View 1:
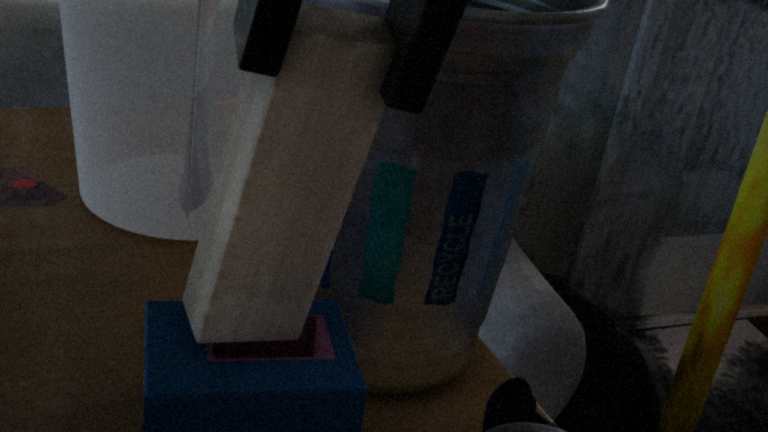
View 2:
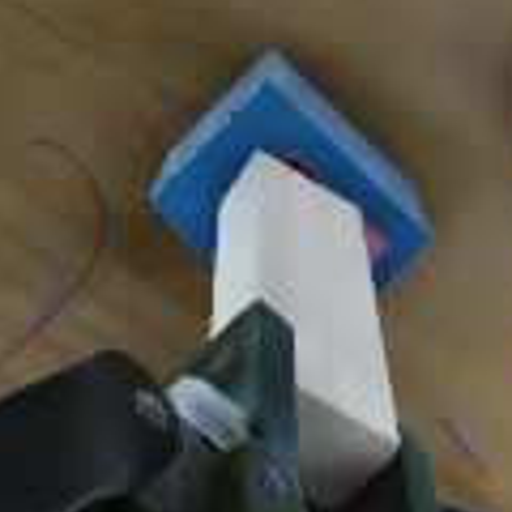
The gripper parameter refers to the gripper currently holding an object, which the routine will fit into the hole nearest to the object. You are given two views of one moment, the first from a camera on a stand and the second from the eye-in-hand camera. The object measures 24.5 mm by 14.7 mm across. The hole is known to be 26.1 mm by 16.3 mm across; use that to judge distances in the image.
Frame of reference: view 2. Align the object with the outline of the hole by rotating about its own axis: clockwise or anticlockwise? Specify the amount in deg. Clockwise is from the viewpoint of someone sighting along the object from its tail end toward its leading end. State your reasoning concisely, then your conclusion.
Across its leading end, its midline runs from (238, 176) to (340, 236)
Matched to the hole, that would run from (245, 167) to (332, 245)
So it's rolled about 12° anticlockwise
=> 12 deg clockwise
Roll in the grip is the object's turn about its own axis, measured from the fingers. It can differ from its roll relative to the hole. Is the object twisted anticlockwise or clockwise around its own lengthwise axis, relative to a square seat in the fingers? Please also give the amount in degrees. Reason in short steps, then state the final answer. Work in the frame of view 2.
Across its leading end, its midline runs from (238, 176) to (340, 236)
Square in the fingers, that would run from (246, 166) to (332, 246)
So it's rolled about 13° anticlockwise
=> 13 deg anticlockwise
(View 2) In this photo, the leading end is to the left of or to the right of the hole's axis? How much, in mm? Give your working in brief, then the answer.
Leading end at (289, 206), hole at (310, 227)
Gap along the axis ≈ 4.0 mm
Pushed straight in, it lands at (289, 201)
Its miss has a component of 20.8 px to the left
Scale that way ≈ 4.87 px/mm
Offset = 20.8 / 4.87 = 4.3 mm
=> 4.3 mm left
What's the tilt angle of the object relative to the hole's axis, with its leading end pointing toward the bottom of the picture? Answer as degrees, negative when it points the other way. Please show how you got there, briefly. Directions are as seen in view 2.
Leading end at (289, 206)
50 mm back along its center line: (297, 345)
If it were straight, that would be at (288, 285)
The difference has a component of 61.9 px toward the bottom of the picture
At about 6.12 px/mm, that's 61.9 / 6.12 = 10.1 mm
Its tail end leans asin(10.1 / 50) = 12° that way, so its leading end points toward the top of the picture
=> -12
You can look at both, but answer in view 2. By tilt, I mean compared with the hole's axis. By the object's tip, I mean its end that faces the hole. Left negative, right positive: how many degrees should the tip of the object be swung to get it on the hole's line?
2°
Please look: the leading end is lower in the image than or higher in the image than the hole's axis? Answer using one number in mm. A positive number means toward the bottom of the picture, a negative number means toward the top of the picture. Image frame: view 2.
-5.2
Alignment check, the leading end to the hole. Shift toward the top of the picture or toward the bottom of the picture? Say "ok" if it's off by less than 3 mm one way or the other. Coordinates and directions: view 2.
Down
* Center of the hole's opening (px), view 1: (268, 336)
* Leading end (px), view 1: (240, 320)
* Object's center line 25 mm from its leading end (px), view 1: (268, 234)
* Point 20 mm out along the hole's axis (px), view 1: (276, 262)
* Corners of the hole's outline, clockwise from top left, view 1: (209, 317), (317, 316), (329, 356), (213, 358)
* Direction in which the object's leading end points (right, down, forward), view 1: [-0.32, 0.81, 0.50]
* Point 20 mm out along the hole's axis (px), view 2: (311, 256)
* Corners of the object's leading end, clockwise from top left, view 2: (257, 147), (360, 208), (321, 264), (219, 205)
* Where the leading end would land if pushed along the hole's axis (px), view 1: (239, 335)
